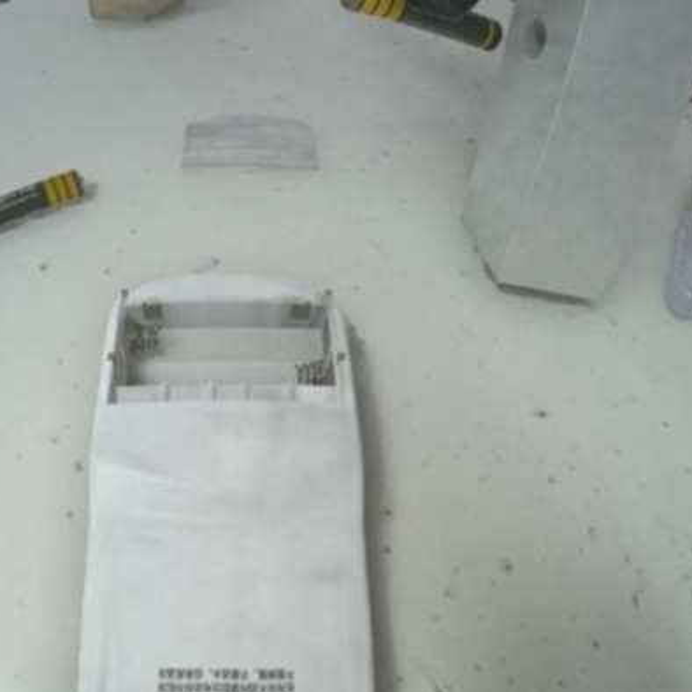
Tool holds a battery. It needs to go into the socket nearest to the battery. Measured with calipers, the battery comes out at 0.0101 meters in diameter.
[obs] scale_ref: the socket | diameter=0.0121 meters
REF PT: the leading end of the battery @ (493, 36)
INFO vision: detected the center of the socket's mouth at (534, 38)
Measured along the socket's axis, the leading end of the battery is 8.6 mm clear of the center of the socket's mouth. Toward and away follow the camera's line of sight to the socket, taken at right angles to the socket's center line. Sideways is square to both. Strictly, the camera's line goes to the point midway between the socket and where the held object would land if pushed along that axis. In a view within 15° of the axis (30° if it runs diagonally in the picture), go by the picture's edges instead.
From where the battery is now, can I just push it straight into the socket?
Not yet. Swing the battery's back end 6.4° down in the image and 13.7° farther from the camera, pivoting on its leading end. Move the battery 2.9 mm up in the image and 6.8 mm closer to the camera. Then push it straight in.
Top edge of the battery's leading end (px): (497, 21)
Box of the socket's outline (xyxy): [524, 19, 546, 59]
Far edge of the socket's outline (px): (524, 36)
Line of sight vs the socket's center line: 63.0°
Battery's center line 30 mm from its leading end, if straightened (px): (383, 14)
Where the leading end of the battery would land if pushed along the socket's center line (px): (521, 44)
